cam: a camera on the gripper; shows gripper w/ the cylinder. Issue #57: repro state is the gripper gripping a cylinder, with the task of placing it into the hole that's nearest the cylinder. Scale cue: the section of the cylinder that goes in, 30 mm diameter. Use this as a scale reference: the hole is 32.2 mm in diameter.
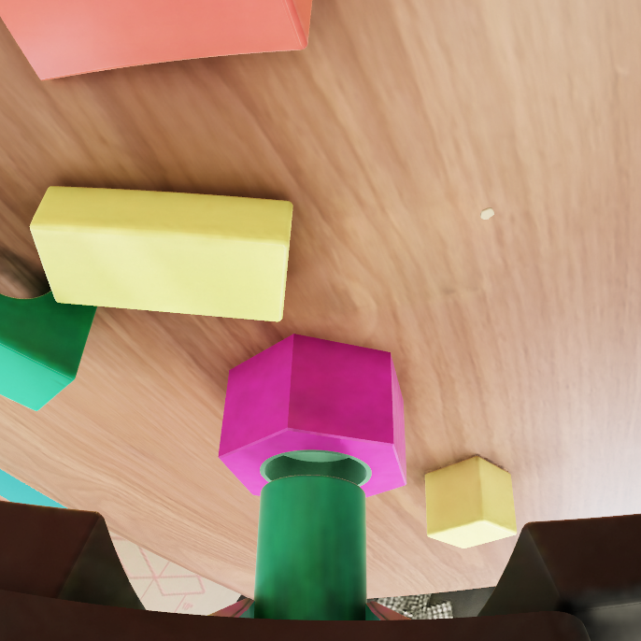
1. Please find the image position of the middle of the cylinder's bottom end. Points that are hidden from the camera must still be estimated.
(313, 493)
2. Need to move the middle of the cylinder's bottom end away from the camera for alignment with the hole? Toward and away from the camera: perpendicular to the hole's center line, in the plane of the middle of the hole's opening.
yes
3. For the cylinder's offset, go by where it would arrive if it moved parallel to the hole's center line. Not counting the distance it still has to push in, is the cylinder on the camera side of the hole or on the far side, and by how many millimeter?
On the camera side, 14.1 mm.
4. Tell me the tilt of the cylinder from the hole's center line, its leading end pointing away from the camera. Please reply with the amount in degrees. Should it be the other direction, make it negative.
0
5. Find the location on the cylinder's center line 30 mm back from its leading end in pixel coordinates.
(309, 596)
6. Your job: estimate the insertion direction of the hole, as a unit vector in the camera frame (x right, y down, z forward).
[0.03, -0.80, 0.60]
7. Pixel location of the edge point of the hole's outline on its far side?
(314, 492)
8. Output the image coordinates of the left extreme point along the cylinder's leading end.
(260, 491)
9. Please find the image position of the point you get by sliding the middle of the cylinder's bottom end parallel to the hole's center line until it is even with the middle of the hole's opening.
(314, 454)
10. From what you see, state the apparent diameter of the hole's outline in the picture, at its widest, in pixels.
102 px
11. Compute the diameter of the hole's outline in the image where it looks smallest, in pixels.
40 px
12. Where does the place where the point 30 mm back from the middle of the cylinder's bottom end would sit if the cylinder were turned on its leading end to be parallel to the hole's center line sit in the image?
(309, 596)
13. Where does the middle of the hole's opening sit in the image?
(315, 473)
